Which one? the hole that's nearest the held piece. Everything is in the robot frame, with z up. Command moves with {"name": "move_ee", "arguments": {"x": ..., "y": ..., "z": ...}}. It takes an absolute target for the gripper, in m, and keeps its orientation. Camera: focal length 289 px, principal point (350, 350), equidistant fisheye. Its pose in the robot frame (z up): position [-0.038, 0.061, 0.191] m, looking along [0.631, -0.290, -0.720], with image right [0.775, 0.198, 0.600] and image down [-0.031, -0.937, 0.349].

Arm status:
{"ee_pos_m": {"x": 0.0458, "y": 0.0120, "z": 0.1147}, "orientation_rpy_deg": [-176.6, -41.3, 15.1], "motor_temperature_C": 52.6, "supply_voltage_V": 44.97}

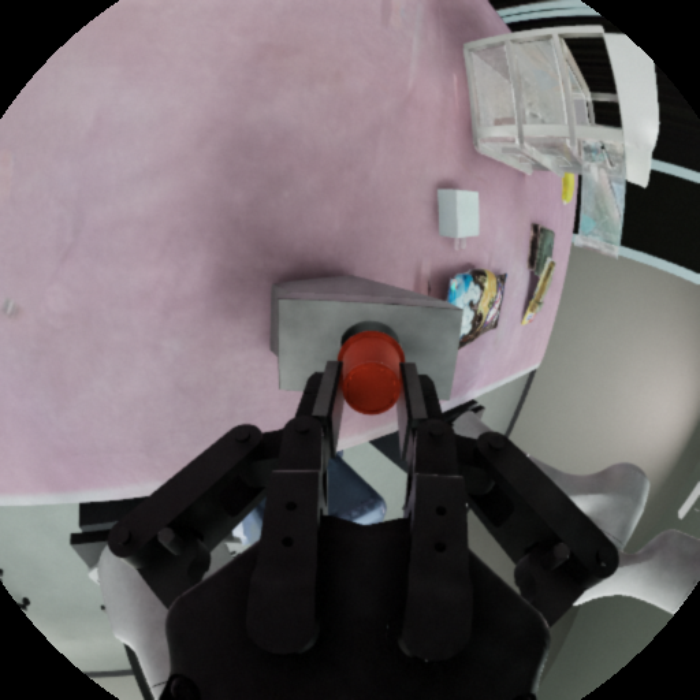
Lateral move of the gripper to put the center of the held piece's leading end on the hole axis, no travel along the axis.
{"name": "move_ee", "arguments": {"x": 0.0454, "y": 0.0122, "z": 0.1143}}
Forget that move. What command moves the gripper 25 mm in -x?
{"name": "move_ee", "arguments": {"x": 0.0208, "y": 0.0120, "z": 0.1147}}
